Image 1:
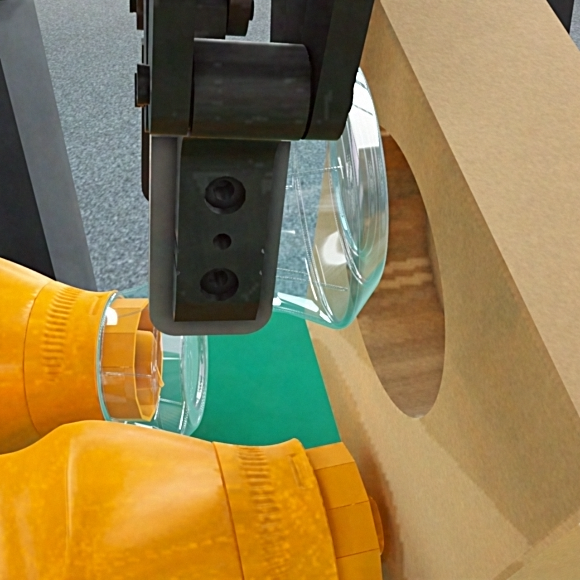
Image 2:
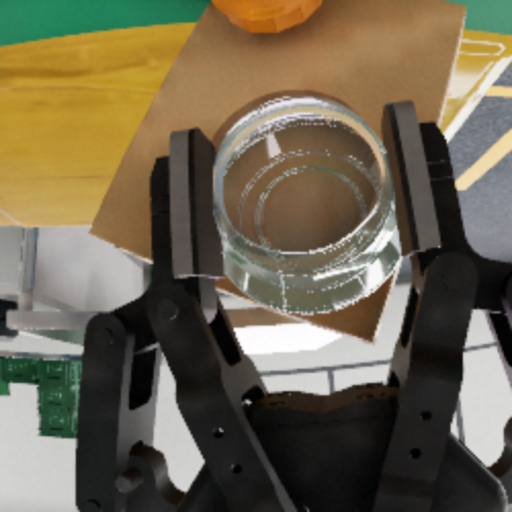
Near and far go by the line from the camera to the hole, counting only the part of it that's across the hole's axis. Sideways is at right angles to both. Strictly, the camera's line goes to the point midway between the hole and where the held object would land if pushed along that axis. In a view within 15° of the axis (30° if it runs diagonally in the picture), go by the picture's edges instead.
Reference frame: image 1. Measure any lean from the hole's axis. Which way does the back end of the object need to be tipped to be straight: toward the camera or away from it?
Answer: The back end needs to be tipped toward the camera.
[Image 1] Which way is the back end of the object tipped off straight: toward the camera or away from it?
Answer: The back end is tipped away from the camera.
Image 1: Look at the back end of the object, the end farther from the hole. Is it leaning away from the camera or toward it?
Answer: Away
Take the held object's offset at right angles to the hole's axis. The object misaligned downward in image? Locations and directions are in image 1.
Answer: No
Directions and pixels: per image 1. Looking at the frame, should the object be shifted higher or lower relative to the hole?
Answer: Lower
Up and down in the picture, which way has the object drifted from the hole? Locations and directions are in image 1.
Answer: Up
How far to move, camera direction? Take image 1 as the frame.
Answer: 4 mm away from the camera.
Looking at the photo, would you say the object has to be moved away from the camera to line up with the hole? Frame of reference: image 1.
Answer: Yes
